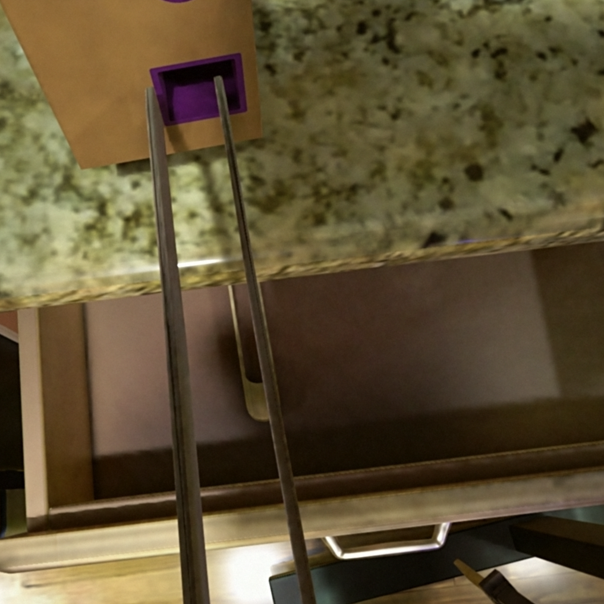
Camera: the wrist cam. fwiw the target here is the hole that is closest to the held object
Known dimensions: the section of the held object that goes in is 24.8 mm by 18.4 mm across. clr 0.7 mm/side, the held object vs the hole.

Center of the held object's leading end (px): (187, 102)
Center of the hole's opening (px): (200, 91)
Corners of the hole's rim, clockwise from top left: (157, 72), (234, 58), (240, 108), (170, 121)
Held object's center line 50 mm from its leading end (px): (201, 210)
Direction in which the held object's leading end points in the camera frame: [-0.14, -0.86, 0.48]
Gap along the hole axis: 10.2 mm
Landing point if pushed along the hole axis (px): (184, 81)

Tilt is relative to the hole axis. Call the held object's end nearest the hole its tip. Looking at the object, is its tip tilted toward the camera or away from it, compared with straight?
away

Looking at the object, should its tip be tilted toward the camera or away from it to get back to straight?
toward

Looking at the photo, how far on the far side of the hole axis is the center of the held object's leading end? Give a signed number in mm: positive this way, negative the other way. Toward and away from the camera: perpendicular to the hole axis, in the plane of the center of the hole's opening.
-4.6

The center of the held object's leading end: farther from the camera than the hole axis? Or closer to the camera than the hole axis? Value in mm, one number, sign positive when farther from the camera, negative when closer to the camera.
-4.6

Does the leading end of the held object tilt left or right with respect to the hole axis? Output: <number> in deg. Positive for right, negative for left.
1
